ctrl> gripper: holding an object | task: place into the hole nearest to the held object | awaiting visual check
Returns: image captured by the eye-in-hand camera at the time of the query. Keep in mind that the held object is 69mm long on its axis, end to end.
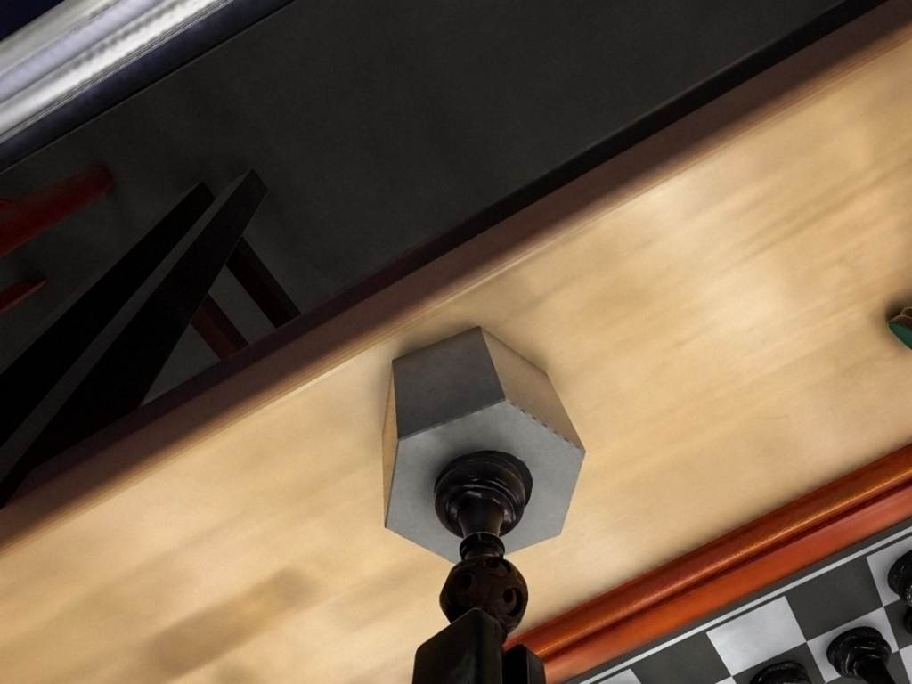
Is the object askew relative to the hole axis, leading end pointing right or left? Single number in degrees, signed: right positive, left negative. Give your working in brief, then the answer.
Leading end at [479, 488]
30 mm back along its center line: [481, 559]
If it were straight, that would be at [496, 559]
The difference has a component of 13.9 px left
At about 3.68 px/mm, that's 13.9 / 3.68 = 3.8 mm
Its back end leans asin(3.8 / 30) = 7° that way, so its leading end points right
Answer: 7
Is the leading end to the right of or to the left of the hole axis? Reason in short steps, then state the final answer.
Leading end at [479, 488], hole at [484, 491]
Gap along the axis ≈ 1.9 mm
Pushed straight in, it lands at [478, 484]
Its miss has a component of 4.5 px left
Scale that way ≈ 3.15 px/mm
Offset = 4.5 / 3.15 = 1.4 mm
Answer: Left
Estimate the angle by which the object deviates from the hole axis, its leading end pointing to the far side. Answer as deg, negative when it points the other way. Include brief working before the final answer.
Leading end at [479, 488]
30 mm back along its center line: [481, 559]
If it were straight, that would be at [496, 559]
The difference has a component of 3.1 px to the near side
At about 2.68 px/mm, that's 3.1 / 2.68 = 1.2 mm
Its back end leans asin(1.2 / 30) = 2° that way, so its leading end points to the far side
Answer: 2
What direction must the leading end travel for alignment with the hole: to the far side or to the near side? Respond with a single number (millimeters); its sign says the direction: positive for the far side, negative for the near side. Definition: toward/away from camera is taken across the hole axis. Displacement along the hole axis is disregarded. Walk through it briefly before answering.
Leading end at [479, 488], hole at [484, 491]
Gap along the axis ≈ 1.9 mm
Pushed straight in, it lands at [478, 484]
Its miss has a component of 8.2 px to the near side
Scale that way ≈ 2.45 px/mm
Offset = 8.2 / 2.45 = 3.3 mm
Answer: 3.3
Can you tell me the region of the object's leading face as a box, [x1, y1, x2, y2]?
[434, 451, 523, 522]
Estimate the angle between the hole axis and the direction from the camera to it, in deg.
41°
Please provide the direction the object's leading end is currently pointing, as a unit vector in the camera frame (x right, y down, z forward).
[0.01, -0.44, 0.90]
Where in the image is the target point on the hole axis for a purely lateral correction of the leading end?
[485, 495]
